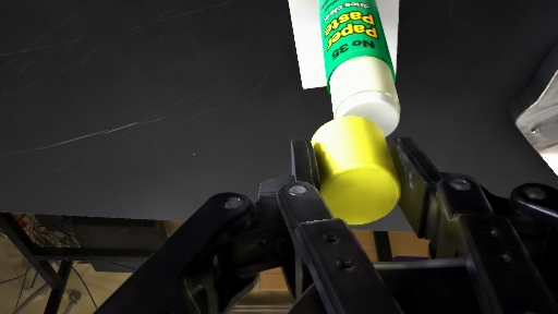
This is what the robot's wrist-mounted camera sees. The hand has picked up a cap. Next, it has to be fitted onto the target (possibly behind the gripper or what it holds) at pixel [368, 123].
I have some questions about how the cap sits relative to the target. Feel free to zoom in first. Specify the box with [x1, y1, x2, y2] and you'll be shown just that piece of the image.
[290, 80, 490, 280]
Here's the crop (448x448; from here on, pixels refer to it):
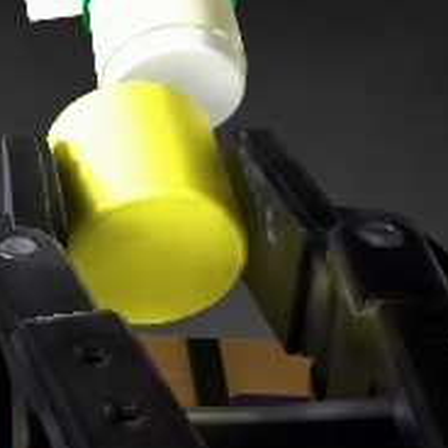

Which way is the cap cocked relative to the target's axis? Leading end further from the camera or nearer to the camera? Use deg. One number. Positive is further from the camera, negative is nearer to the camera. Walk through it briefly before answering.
Leading end at (128, 150)
20 mm back along its center line: (145, 225)
If it were straight, that would be at (140, 240)
The difference has a component of 12.5 px nearer to the camera
At about 3.52 px/mm, that's 12.5 / 3.52 = 3.6 mm
Its back end leans asin(3.6 / 20) = 10° that way, so its leading end points further from the camera
Final answer: 10

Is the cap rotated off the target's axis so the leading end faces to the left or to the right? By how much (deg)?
left, 4 degrees

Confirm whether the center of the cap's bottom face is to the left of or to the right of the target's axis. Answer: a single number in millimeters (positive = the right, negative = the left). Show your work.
Leading end at (128, 150), target at (175, 98)
Gap along the axis ≈ 7.0 mm
Pushed straight on, it lands at (124, 121)
Its miss has a component of 54.6 px to the left
Scale that way ≈ 5.56 px/mm
Offset = 54.6 / 5.56 = 9.8 mm
Final answer: -9.8

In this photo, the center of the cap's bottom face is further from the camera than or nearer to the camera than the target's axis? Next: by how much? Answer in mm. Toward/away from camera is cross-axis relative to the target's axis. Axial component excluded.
further, 4.0 mm

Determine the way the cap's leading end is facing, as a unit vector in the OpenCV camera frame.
[-0.02, -0.63, 0.77]
